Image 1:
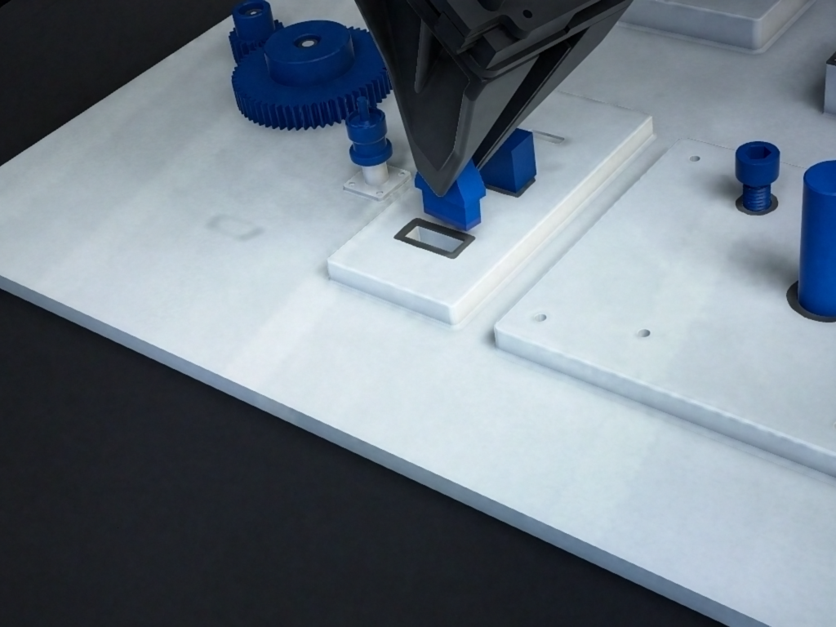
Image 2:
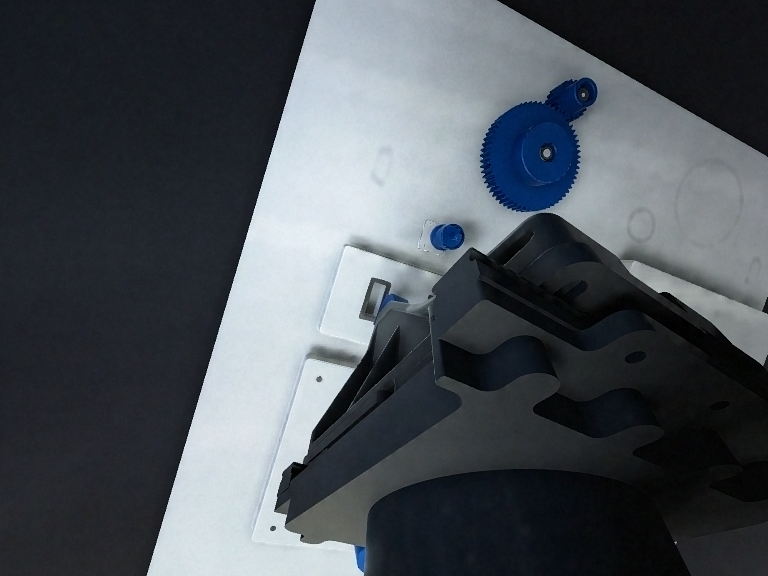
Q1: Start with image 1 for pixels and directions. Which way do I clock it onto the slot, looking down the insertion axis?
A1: Counterclockwise
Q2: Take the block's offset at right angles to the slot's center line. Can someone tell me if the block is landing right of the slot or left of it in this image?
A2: It's landing right of it.
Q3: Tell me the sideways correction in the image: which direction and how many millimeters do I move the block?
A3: Left, 7 mm
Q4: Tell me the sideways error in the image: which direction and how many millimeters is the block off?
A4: Right, 7 mm
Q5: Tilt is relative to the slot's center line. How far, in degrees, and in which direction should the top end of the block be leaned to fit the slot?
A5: 3° to the left
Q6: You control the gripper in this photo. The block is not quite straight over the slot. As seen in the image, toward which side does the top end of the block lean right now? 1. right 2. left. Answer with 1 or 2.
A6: 1
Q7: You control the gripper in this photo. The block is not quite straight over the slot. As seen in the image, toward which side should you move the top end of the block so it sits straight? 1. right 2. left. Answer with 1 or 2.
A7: 2
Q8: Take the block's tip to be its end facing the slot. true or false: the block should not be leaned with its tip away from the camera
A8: false
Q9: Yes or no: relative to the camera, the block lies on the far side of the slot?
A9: Yes
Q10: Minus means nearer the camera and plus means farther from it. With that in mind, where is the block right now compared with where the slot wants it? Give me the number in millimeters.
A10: +2 mm
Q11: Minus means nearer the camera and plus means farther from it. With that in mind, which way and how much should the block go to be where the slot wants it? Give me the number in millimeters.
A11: -2 mm
